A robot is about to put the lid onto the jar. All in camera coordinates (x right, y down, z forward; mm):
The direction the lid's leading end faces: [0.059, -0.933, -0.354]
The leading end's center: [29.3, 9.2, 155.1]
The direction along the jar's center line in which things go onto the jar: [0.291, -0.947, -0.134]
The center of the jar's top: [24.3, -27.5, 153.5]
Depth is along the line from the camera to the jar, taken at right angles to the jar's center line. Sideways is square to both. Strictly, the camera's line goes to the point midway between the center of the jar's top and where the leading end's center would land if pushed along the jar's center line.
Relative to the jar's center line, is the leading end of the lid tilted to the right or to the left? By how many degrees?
left, 10 degrees
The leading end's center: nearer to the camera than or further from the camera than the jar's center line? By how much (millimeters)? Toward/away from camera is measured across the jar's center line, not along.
nearer, 1 mm
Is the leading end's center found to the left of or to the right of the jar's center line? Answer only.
right
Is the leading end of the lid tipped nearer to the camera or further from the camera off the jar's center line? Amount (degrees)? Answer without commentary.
nearer, 15 degrees
